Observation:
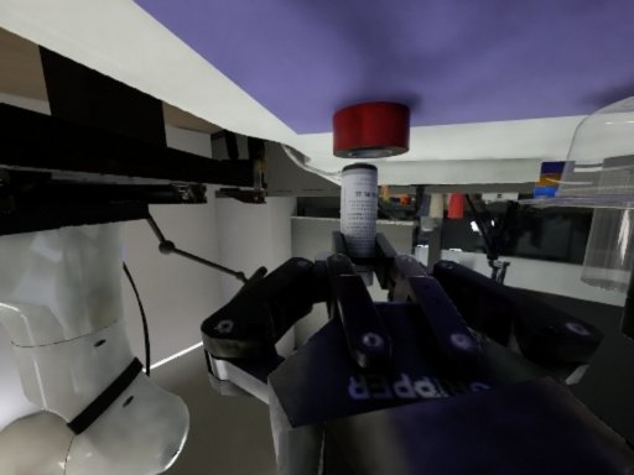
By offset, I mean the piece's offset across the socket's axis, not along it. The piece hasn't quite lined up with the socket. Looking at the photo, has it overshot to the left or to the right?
It has overshot to the left.

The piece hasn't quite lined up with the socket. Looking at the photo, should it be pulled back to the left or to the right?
It should be pulled back to the right.

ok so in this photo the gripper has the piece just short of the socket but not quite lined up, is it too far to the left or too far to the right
too far to the left

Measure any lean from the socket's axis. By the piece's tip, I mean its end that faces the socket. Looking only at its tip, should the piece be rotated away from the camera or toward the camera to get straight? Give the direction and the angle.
Toward the camera, 10°

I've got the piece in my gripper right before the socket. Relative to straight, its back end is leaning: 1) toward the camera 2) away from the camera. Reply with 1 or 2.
1

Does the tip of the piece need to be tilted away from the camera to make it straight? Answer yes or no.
no
